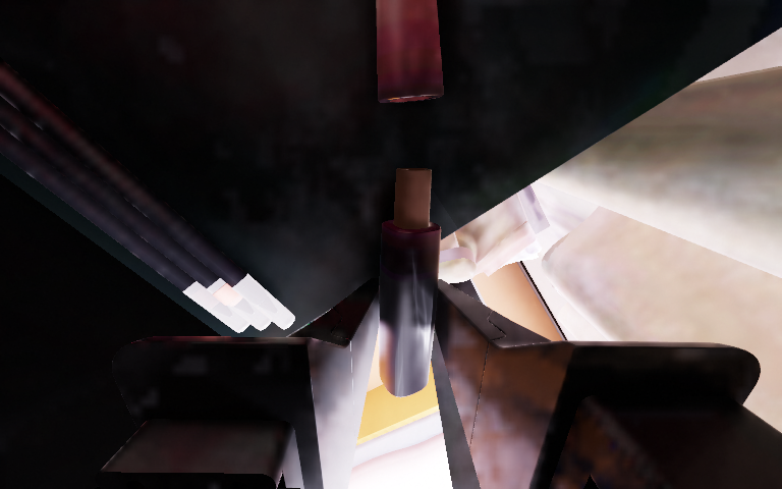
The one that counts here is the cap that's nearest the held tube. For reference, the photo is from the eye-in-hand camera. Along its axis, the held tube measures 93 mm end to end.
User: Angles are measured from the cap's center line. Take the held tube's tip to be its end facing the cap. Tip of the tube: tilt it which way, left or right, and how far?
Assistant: 5° to the left
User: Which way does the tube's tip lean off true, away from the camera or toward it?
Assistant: Away
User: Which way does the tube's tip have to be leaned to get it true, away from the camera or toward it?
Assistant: Toward
